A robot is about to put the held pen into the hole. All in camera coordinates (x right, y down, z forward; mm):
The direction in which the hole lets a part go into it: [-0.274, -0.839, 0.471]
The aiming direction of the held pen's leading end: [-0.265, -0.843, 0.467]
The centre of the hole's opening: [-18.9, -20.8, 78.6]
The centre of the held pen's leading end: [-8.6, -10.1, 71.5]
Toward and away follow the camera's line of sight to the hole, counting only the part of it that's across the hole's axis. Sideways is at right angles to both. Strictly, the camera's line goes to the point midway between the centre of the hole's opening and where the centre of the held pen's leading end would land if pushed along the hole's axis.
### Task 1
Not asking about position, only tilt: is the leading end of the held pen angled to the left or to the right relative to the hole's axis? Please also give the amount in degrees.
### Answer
Right, 1 degree
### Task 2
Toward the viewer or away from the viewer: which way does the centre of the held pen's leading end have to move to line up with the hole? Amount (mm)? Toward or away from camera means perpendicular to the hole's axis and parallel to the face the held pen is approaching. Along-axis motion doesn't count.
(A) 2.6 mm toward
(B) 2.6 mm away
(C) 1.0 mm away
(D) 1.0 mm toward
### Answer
C
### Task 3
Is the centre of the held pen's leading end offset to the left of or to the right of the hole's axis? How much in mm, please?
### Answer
Right, 6.4 mm
